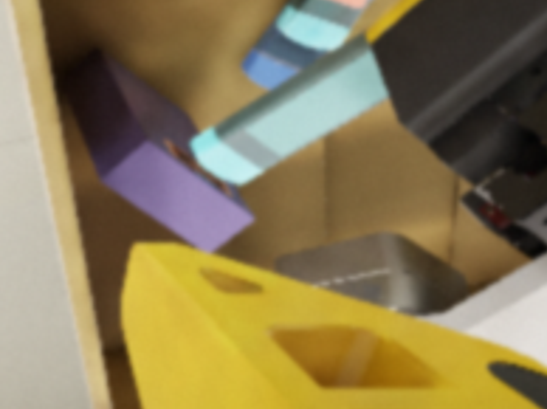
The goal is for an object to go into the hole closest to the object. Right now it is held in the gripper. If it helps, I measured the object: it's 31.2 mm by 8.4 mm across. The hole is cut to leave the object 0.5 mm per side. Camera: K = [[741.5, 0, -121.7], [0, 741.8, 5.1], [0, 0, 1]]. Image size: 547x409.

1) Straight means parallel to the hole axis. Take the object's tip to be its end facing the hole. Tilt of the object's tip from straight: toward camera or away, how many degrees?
Away, 7.6°
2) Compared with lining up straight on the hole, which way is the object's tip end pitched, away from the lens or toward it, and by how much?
Away from the lens, 7.6°
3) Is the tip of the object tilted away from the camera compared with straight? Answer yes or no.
yes
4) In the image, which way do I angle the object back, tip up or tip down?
Tip down
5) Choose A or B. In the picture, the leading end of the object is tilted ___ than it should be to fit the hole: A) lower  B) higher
B
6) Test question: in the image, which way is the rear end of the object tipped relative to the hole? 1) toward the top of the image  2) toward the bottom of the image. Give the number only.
2
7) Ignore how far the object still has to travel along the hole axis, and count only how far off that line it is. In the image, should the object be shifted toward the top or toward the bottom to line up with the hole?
Toward the top
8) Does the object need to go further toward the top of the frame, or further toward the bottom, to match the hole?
Further toward the top
